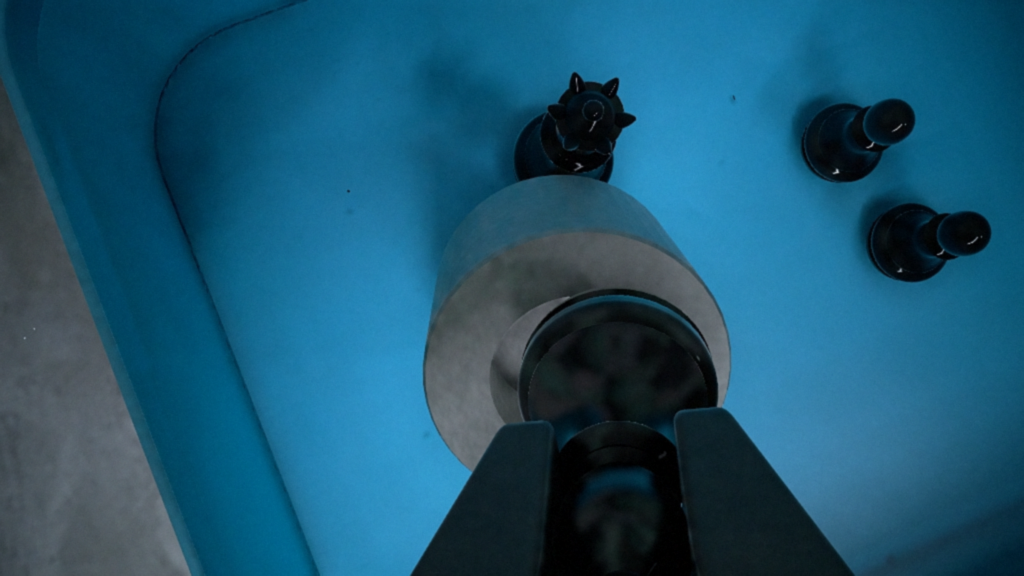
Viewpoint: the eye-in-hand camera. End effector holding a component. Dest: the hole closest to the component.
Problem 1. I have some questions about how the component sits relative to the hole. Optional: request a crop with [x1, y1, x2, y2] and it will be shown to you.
[230, 6, 800, 576]
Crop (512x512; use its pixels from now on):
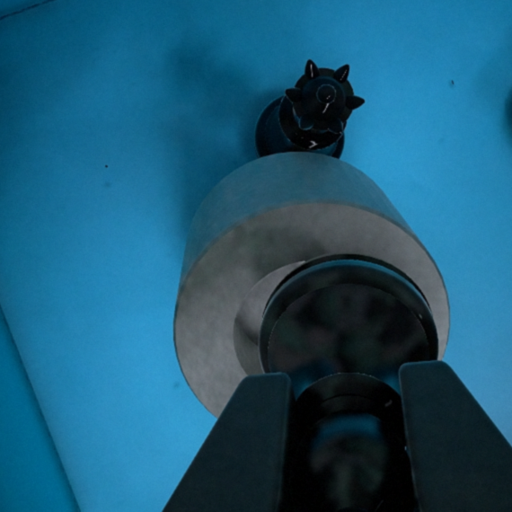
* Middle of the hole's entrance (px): (312, 334)
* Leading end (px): (346, 327)
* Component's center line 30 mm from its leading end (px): (352, 500)
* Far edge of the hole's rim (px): (332, 399)
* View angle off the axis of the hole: 28°
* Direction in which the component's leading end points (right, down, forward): [0.11, -0.34, 0.93]
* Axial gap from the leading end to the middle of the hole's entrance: 11 mm
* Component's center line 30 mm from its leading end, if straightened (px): (407, 506)
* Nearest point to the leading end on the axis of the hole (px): (322, 375)
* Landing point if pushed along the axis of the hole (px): (333, 290)
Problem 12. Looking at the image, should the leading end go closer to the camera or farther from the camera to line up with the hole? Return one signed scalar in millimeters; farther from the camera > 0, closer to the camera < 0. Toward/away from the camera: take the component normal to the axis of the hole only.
5
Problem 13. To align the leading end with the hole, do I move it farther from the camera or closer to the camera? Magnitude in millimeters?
Farther, 5 mm
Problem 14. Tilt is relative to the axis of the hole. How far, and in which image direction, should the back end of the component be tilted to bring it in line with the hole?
7° to the right
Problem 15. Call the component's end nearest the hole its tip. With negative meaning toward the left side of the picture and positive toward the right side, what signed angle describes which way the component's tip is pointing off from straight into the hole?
+7°
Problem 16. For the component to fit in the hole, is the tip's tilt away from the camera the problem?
Yes
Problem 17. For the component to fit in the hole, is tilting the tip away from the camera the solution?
No
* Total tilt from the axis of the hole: 8°
